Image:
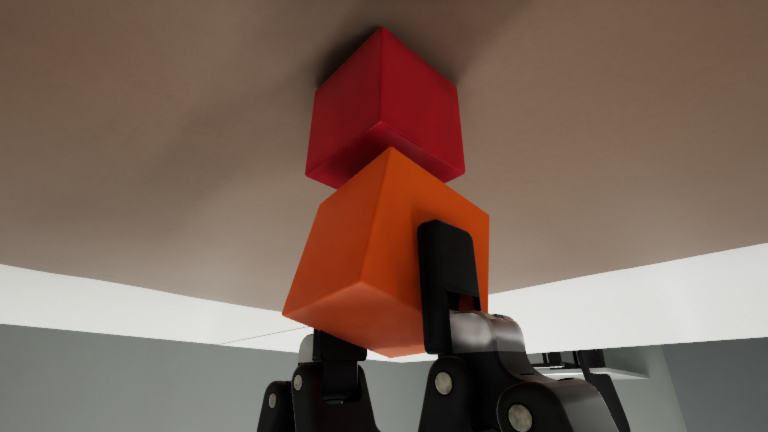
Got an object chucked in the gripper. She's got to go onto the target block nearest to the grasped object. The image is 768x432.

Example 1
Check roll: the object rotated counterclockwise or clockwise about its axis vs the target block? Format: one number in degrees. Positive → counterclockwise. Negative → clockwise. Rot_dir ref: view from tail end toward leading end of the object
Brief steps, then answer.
Across its leading end, its midline runs from [350, 177] to [444, 236]
Matched to the target block, that would run from [354, 174] to [440, 237]
So it's rolled about 6° counterclockwise
Final answer: +6

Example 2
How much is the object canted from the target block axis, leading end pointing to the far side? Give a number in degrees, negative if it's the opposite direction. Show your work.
If it were straight, the object would be seen about 63° from end-on
It's seen about 54° from end-on
Its tail end leans 63 - 54 = 9° to the near side, so its leading end points to the far side
Final answer: +9

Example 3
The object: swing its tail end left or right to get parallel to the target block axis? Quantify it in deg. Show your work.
Leading end at [400, 208]
30 mm back along its center line: [388, 276]
If it were straight, that would be at [401, 282]
The difference has a component of 13.7 px left
At about 2.78 px/mm, that's 13.7 / 2.78 = 4.9 mm
Its tail end leans asin(4.9 / 30) = 9° that way, so its leading end points right
Final answer: 9° right

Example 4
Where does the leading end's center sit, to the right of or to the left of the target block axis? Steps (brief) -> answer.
Leading end at [400, 208], target block at [384, 175]
Gap along the axis ≈ 15.0 mm
Pushed straight on, it lands at [400, 177]
Its miss has a component of 16.1 px right
Scale that way ≈ 2.4 px/mm
Offset = 16.1 / 2.4 = 6.7 mm
Final answer: Right

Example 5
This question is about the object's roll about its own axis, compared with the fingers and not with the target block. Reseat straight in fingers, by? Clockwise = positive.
+8°

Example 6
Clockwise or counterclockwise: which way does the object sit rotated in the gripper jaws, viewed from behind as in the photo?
Counterclockwise

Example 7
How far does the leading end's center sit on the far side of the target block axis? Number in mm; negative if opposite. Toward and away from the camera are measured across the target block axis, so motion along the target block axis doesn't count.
+1.1
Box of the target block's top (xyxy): [302, 120, 467, 212]
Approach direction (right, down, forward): [0.01, -0.90, 0.44]
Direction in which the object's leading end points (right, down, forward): [0.18, -0.80, 0.57]
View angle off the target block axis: 58°
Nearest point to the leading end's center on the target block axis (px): [384, 207]
